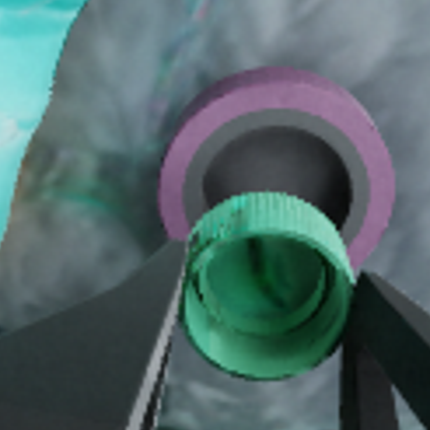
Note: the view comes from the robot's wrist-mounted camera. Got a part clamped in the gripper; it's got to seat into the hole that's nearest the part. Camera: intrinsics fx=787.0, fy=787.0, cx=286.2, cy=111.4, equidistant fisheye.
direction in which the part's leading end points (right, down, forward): [-0.06, -0.25, 0.97]
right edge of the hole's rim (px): (352, 189)
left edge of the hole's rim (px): (201, 205)
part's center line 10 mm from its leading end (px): (265, 290)
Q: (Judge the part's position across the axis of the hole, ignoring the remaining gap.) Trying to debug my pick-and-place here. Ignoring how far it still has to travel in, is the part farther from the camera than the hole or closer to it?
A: Farther
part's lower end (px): (263, 266)
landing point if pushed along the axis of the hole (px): (258, 206)
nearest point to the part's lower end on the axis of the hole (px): (284, 256)
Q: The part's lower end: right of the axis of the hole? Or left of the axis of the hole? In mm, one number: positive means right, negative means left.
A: -4.3
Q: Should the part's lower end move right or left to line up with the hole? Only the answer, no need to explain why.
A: right
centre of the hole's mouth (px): (276, 197)
